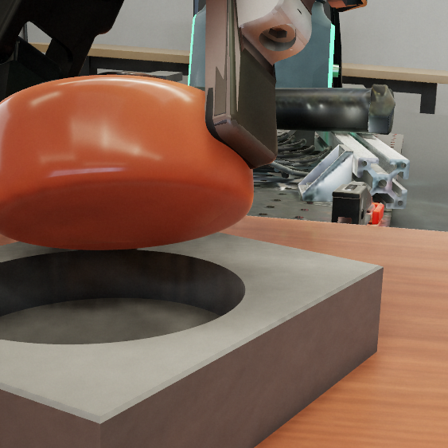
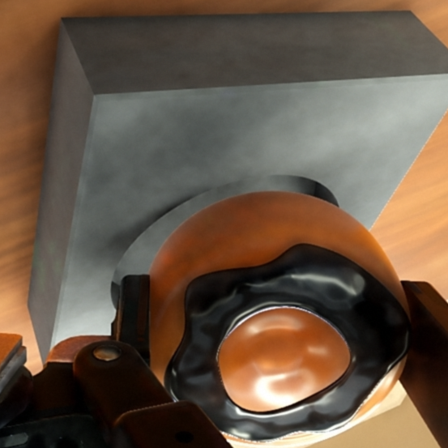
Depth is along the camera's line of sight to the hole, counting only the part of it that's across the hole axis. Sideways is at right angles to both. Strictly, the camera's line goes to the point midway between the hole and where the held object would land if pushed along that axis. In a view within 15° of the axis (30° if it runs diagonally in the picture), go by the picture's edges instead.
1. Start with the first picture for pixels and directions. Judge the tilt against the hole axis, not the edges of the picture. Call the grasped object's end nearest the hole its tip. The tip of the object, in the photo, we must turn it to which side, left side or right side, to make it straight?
left

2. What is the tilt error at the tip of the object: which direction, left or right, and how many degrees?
Right, 2°

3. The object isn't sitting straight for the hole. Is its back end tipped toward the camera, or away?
Away

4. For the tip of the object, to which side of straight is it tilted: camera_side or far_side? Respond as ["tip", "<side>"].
["tip", "camera_side"]

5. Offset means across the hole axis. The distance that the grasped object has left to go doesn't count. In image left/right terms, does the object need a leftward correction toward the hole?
Yes

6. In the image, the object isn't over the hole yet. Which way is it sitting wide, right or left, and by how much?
Right, 5.3 mm

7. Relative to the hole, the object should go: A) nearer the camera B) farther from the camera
A

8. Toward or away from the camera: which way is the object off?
Away from the camera
